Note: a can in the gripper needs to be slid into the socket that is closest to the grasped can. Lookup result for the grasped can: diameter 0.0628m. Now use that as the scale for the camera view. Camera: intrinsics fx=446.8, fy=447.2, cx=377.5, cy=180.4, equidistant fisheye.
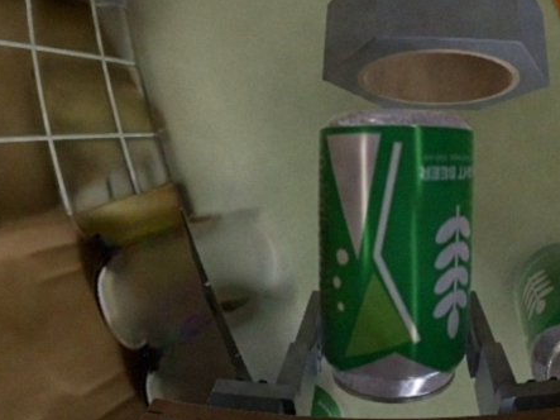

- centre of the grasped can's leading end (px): (396,115)
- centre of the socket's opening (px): (438,81)
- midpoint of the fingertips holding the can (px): (393,306)
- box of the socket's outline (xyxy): [364, 52, 512, 102]
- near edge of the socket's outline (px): (442,52)
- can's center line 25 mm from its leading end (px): (396,177)
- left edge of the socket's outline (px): (364,81)
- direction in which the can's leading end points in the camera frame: [0.01, -1.00, -0.05]

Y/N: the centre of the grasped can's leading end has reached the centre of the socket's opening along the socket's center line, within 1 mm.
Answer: no
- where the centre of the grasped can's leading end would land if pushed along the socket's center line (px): (396,72)
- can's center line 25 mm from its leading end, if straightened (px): (395,177)
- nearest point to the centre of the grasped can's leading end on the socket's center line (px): (438,122)

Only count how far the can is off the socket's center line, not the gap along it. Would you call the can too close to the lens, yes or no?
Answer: Yes

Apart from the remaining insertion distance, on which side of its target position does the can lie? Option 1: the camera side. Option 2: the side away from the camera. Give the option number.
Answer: 1

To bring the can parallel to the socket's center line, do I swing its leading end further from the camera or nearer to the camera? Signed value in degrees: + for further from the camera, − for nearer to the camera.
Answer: 10

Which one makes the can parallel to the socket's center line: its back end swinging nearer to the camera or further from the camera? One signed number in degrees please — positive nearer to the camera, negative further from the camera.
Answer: 10

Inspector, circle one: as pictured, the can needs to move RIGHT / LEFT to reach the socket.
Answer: Right

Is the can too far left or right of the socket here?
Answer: left
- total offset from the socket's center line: 21.0 mm
